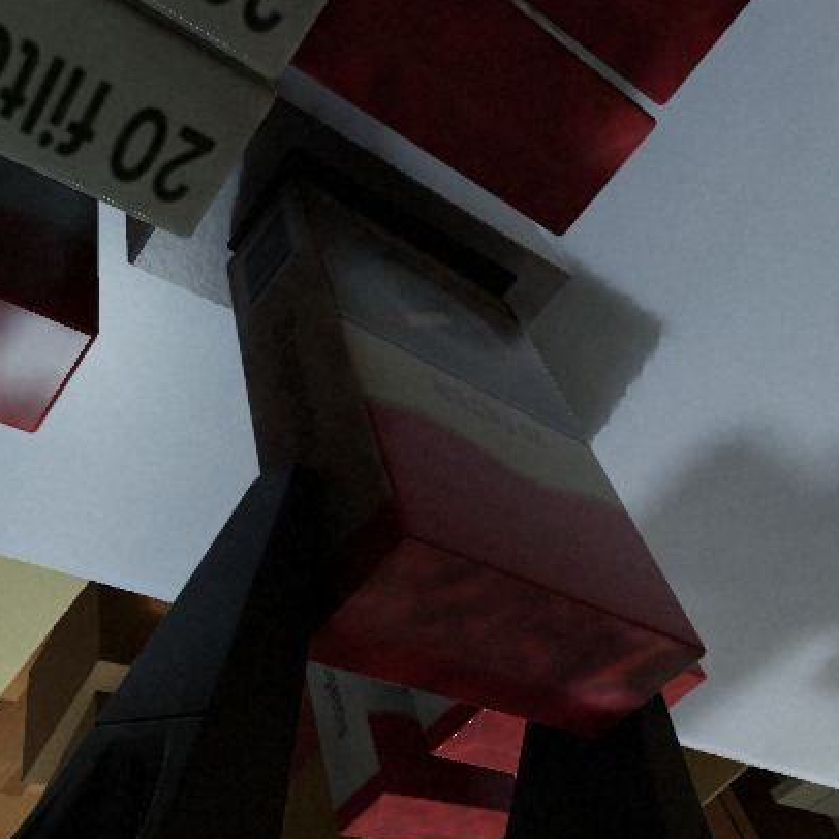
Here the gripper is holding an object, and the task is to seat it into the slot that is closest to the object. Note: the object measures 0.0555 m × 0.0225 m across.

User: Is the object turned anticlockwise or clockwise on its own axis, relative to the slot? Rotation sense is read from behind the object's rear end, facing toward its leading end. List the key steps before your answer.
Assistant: Across its leading end, its midline runs from x=341, y=326 to x=410, y=242
Matched to the slot, that would run from x=342, y=326 to x=409, y=241
So it's rolled about 2° clockwise
Final answer: Clockwise

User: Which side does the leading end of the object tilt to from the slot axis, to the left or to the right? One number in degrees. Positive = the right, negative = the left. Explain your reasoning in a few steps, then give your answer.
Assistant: Leading end at x=375, y=285
50 mm back along its center line: x=440, y=456
If it were straight, that would be at x=446, y=453
The difference has a component of 6.7 px to the left
At about 6.4 px/mm, that's 6.7 / 6.4 = 1.0 mm
Its rear end leans asin(1.0 / 50) = 1° that way, so its leading end points to the right
Final answer: 1

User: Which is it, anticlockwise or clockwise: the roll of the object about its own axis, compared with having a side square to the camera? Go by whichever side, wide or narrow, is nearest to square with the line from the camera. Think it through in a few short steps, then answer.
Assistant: Across its leading end, its midline runs from x=341, y=326 to x=410, y=242
Square to the camera, that would run from x=321, y=305 to x=428, y=264
So it's rolled about 34° anticlockwise
Final answer: Anticlockwise

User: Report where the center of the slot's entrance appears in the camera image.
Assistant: x=380, y=262

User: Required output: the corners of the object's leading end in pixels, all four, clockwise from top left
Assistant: x=291, y=170, x=510, y=303, x=442, y=378, x=223, y=265

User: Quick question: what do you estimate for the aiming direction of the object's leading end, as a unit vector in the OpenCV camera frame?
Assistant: [-0.21, -0.63, 0.75]

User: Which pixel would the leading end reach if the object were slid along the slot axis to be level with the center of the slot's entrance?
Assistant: x=371, y=277
